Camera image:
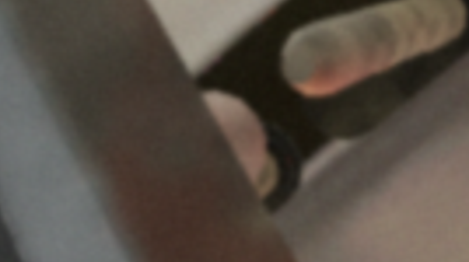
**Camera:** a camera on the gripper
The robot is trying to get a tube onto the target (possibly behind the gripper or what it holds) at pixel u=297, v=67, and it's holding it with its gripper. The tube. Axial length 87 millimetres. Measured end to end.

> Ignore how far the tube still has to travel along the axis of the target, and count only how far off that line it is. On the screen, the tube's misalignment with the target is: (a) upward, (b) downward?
(b) downward

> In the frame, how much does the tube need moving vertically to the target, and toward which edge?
7.9 mm, toward the top edge

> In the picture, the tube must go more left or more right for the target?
More right

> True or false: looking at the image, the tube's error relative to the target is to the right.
False

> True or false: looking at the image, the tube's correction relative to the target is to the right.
True
